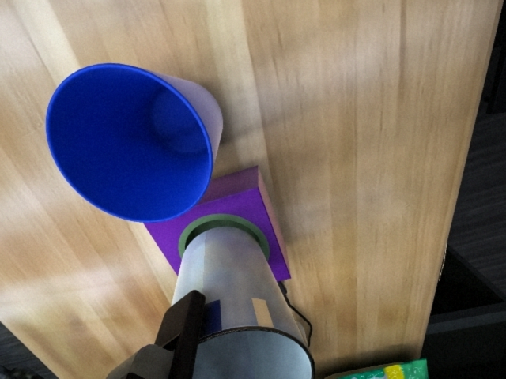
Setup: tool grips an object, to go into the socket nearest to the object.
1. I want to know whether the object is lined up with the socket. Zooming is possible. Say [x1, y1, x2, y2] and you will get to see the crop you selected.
[110, 149, 340, 379]
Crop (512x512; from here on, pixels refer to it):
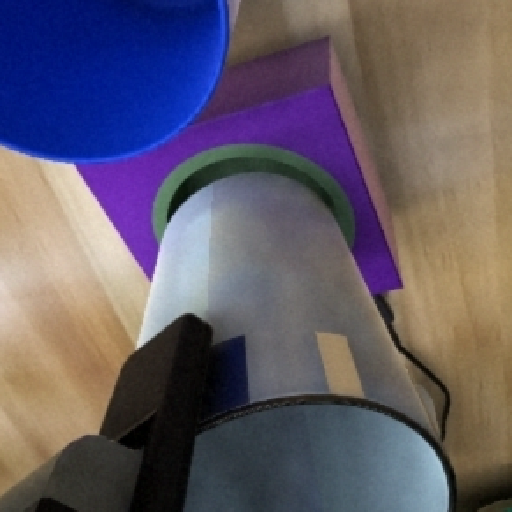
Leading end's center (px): [252, 248]
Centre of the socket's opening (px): [254, 229]
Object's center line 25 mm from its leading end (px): [256, 292]
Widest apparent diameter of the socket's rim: 174 px
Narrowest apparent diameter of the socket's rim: 134 px
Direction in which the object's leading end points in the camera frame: [-0.18, -0.28, 0.94]
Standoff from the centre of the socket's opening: 9.0 mm
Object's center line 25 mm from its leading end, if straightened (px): [241, 303]
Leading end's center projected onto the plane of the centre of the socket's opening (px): [255, 231]
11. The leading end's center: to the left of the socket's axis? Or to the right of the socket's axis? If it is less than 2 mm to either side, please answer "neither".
neither
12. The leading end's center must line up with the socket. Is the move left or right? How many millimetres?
0.6 mm left
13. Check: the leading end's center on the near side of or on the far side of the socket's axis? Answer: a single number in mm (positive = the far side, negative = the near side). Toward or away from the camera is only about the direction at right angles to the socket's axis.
0.7
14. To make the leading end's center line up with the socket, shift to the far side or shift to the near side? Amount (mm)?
0.7 mm to the near side
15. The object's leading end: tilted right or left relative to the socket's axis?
Left
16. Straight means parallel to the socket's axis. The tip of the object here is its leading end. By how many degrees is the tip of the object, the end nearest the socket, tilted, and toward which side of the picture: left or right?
10° to the left
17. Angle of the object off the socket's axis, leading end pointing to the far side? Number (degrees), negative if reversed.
12
